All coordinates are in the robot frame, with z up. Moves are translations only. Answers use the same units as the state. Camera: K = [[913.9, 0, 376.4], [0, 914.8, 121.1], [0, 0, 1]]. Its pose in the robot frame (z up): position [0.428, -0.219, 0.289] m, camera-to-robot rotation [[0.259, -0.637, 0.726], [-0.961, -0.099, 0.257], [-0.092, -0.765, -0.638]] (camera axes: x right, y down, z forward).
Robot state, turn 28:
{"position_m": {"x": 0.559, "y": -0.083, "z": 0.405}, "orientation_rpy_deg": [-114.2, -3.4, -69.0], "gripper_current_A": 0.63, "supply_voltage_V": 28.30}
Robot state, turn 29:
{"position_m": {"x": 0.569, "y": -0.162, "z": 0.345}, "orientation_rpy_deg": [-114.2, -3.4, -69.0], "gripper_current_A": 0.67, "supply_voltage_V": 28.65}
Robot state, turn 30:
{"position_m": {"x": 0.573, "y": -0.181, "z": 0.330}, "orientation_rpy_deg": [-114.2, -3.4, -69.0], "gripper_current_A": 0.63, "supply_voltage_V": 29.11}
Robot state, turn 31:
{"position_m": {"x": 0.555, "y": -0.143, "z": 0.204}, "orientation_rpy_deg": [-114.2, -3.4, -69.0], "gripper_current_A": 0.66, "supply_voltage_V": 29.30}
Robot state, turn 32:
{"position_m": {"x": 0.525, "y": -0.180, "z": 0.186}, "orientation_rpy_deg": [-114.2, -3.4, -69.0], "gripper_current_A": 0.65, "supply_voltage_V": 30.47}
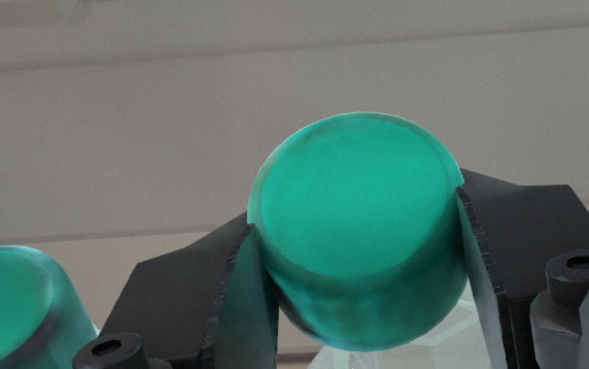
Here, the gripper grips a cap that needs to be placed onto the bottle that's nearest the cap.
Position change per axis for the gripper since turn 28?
{"x": -0.034, "y": -0.097, "z": -0.219}

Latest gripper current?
0.65 A

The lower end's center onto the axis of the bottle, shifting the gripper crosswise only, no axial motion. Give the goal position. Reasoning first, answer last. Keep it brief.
Now at {"x": 0.525, "y": -0.180, "z": 0.186}
Move by {"x": 0.005, "y": -0.006, "z": 0.000}
x: 0.525 + 0.005 = 0.530
y: -0.180 - 0.006 = -0.186
z: 0.186 + 0.000 = 0.186
Answer: {"x": 0.530, "y": -0.186, "z": 0.186}
